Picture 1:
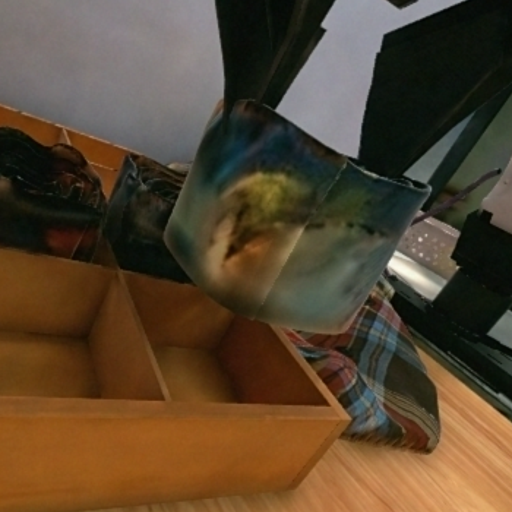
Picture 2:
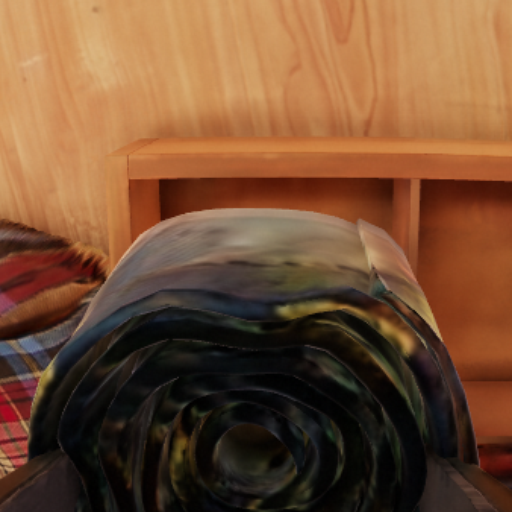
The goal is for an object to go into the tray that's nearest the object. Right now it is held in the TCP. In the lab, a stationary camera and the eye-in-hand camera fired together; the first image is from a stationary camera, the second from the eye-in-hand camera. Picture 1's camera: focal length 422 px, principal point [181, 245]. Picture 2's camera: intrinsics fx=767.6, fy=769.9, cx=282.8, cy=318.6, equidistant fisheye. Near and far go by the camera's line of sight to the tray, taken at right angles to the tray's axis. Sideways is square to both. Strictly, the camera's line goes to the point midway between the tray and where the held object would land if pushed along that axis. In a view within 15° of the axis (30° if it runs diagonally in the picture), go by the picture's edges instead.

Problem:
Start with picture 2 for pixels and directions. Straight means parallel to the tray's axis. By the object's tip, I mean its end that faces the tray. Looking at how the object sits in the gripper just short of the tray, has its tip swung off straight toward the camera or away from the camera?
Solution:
Its tip has swung 3° toward the camera.
